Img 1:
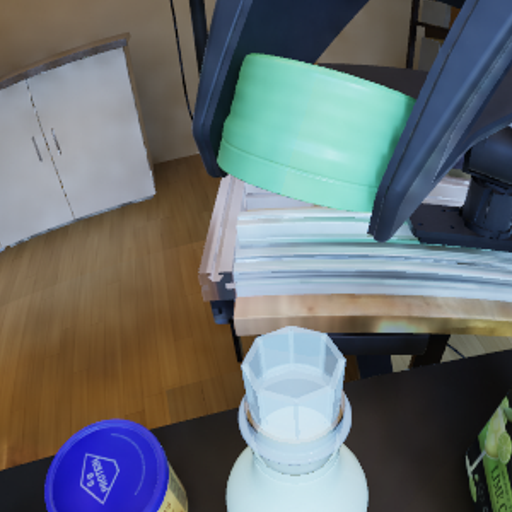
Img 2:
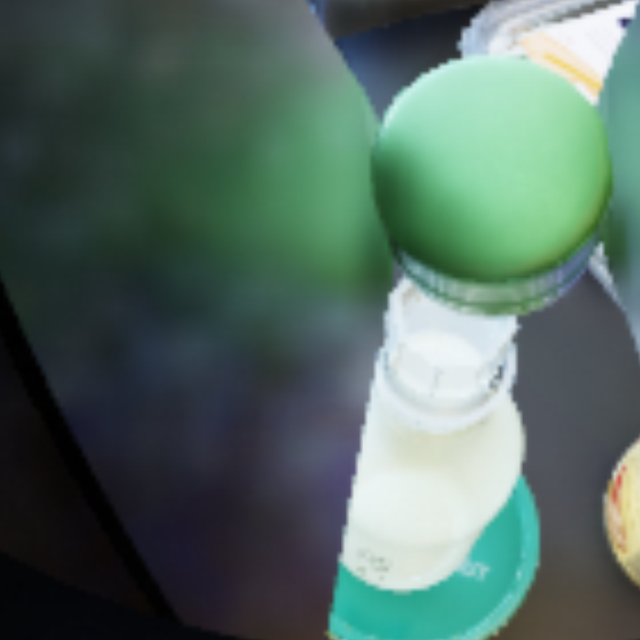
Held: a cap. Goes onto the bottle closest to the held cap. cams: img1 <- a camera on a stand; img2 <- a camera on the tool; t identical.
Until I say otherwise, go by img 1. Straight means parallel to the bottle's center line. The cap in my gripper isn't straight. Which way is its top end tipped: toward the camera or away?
Away from the camera.
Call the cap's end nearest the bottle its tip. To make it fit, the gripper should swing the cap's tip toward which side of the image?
Right
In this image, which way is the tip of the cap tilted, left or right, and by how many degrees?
Left, 16.1 degrees
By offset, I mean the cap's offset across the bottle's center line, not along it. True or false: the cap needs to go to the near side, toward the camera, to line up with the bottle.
True
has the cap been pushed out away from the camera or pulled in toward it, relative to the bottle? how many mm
pushed out away from the camera, 5 mm
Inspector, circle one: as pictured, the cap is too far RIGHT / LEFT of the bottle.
Right
